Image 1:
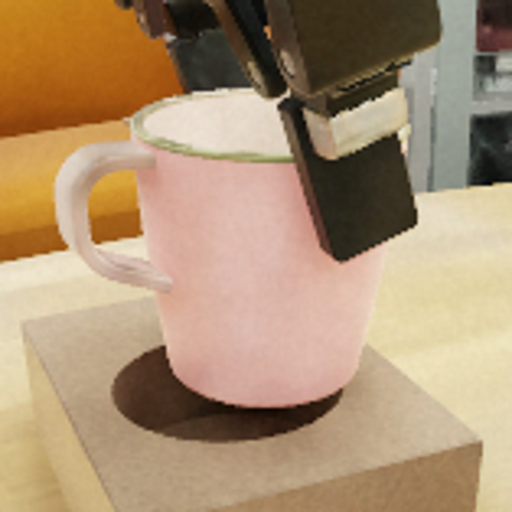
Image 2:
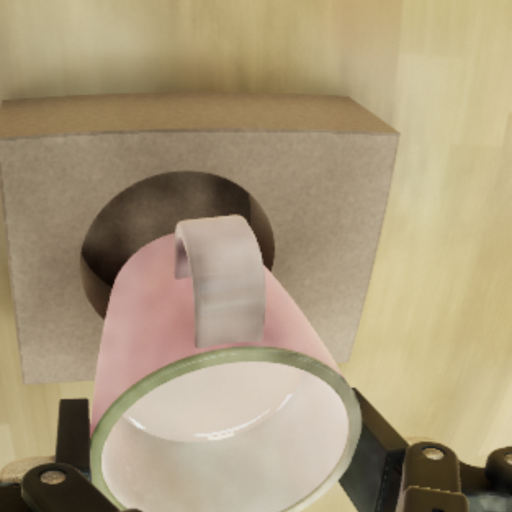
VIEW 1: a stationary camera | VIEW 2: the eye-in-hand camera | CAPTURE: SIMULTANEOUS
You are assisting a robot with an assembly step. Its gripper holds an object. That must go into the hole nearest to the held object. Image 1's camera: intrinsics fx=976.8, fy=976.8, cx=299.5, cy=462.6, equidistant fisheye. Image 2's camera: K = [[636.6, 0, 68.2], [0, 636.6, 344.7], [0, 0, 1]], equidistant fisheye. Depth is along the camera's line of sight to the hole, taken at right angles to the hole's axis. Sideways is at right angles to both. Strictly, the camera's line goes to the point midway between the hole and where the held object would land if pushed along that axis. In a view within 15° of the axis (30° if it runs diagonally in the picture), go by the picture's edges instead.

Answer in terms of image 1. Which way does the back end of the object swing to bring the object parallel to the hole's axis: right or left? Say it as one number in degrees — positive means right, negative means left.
-2
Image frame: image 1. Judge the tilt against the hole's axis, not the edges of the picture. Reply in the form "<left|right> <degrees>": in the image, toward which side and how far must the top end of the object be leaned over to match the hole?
left 2
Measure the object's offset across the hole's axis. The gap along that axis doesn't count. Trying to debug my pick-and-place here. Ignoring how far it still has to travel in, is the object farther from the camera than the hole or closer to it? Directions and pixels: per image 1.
Farther
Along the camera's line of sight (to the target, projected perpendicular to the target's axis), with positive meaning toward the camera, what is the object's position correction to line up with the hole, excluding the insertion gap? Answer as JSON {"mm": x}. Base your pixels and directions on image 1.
{"mm": 7.4}
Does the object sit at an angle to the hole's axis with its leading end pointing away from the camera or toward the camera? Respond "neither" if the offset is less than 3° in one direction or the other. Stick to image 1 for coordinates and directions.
neither
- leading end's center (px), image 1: [263, 362]
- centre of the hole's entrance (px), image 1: [227, 382]
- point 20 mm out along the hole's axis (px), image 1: [225, 311]
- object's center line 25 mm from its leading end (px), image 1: [265, 275]
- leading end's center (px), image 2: [189, 298]
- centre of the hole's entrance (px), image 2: [179, 263]
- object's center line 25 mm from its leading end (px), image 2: [202, 348]
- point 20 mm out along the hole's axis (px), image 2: [192, 299]
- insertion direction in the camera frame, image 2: [-0.04, -0.61, 0.79]
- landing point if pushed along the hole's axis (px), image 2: [188, 295]
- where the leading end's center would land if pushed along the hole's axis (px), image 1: [263, 368]
